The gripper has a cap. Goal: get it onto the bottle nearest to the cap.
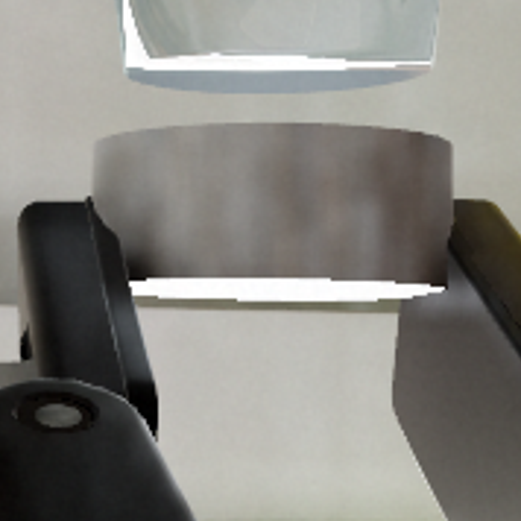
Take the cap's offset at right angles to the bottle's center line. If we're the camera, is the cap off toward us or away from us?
away from us
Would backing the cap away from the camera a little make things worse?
Yes
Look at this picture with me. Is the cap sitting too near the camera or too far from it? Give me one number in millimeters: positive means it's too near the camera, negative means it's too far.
-3.9 mm
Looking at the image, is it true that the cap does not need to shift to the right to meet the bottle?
No
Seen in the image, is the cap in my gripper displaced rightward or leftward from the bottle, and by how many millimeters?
Leftward, 0.7 mm
